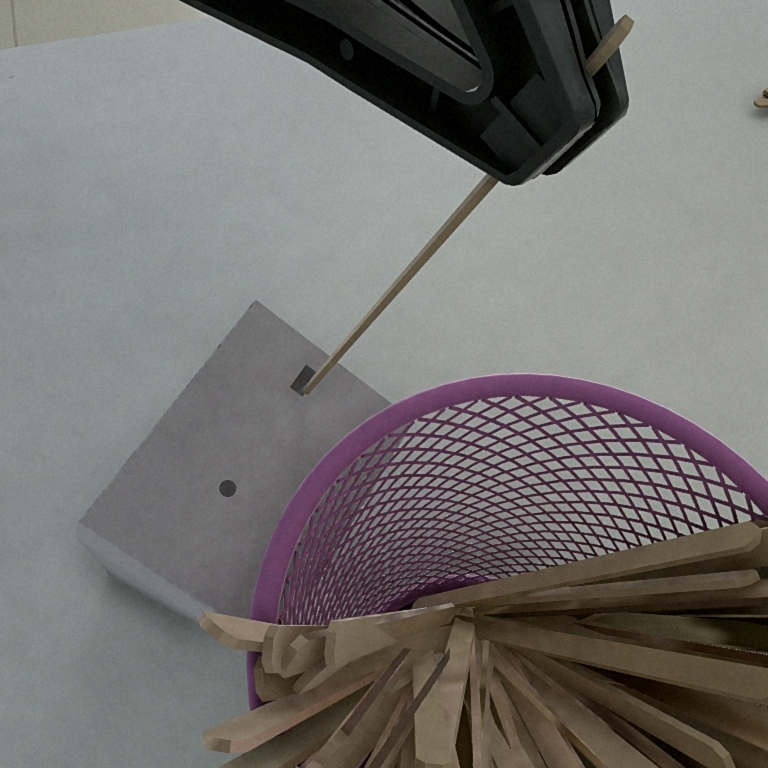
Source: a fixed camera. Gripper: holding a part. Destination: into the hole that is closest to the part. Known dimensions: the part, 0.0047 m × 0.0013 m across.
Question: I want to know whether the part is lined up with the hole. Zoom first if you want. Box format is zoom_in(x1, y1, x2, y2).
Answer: zoom_in(270, 340, 370, 440)
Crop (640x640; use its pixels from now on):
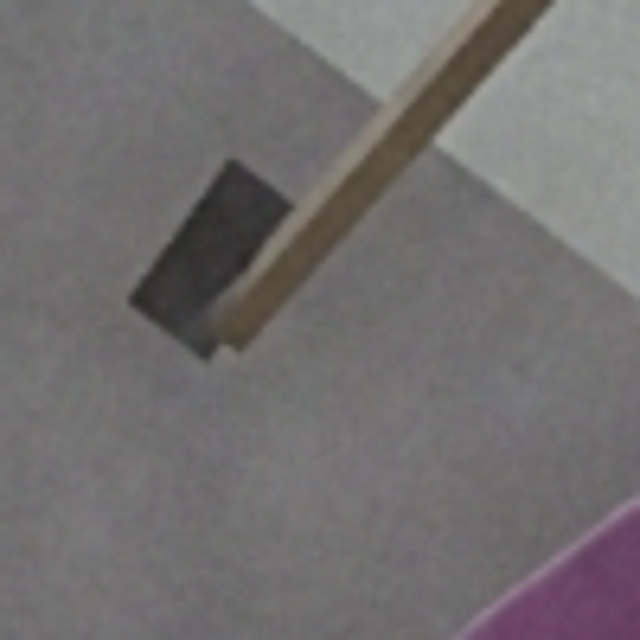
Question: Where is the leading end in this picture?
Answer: (242, 309)
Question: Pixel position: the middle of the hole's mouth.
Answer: (219, 259)
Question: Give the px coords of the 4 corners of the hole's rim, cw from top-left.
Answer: (230, 155), (311, 216), (208, 363), (125, 302)
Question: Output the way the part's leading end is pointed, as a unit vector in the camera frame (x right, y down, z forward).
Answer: [-0.40, 0.36, 0.84]
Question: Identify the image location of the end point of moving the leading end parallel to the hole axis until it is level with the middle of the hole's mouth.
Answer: (223, 326)
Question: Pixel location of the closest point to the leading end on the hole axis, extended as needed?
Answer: (239, 241)
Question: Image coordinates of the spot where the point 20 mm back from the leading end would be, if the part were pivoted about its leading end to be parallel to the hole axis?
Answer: (425, 157)
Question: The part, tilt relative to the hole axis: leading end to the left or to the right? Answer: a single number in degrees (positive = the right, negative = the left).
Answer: -1.0
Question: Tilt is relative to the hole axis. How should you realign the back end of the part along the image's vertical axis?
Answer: Tilt it down
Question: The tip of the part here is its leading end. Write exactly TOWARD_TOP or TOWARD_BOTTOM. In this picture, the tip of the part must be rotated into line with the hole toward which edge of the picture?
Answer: TOWARD_TOP
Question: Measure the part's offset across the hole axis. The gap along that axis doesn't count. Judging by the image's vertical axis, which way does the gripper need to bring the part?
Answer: Up
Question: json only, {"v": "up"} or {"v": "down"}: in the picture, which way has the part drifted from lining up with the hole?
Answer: {"v": "down"}
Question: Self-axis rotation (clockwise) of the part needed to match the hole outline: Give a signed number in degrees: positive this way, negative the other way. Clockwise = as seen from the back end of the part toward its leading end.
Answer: 2.3
